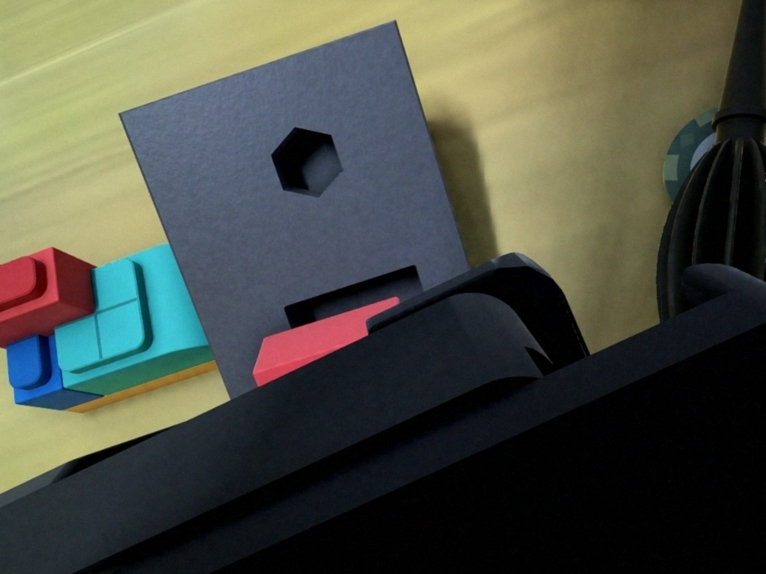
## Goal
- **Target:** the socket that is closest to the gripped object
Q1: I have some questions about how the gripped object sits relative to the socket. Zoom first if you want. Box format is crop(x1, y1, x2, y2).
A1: crop(210, 180, 550, 520)
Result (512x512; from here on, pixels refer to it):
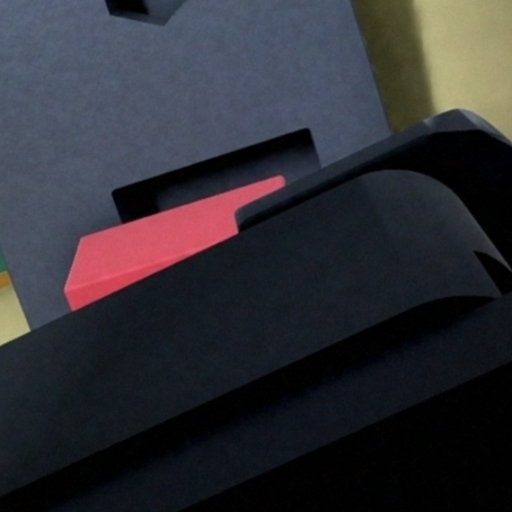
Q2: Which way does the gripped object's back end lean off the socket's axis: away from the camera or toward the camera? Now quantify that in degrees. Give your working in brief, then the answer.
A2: Leading end at [197, 252]
10 mm back along its center line: [196, 278]
If it were straight, that would be at [195, 273]
The difference has a component of 5.3 px away from the camera
At about 6.81 px/mm, that's 5.3 / 6.81 = 0.8 mm
Its back end leans asin(0.8 / 10) = 5° that way, so its leading end points toward the camera
So: Away, 5°
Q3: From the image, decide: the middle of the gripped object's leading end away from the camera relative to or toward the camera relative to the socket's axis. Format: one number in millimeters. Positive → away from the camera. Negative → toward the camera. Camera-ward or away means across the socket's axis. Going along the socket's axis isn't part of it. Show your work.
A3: Leading end at [197, 252], socket at [226, 207]
Gap along the axis ≈ 8.3 mm
Pushed straight in, it lands at [199, 237]
Its miss has a component of 31.5 px away from the camera
Scale that way ≈ 6.17 px/mm
Offset = 31.5 / 6.17 = 5.1 mm
So: 5.1
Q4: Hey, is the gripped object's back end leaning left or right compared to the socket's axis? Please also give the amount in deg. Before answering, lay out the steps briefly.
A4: Leading end at [197, 252]
10 mm back along its center line: [196, 278]
If it were straight, that would be at [195, 273]
The difference has a component of 1.9 px right
At about 7.15 px/mm, that's 1.9 / 7.15 = 0.3 mm
Its back end leans asin(0.3 / 10) = 2° that way, so its leading end points left
So: Right, 2°
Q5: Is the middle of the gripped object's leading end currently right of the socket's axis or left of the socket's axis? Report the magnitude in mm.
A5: Left, 3.9 mm
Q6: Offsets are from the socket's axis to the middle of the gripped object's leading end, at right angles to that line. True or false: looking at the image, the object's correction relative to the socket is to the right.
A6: True
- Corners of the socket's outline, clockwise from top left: [109, 190], [309, 126], [340, 224], [145, 286]
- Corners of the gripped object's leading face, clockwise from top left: [79, 237], [283, 174], [313, 267], [114, 328]
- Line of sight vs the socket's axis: 14°
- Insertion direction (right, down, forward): [-0.03, -0.20, 0.98]
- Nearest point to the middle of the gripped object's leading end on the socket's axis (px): [225, 221]
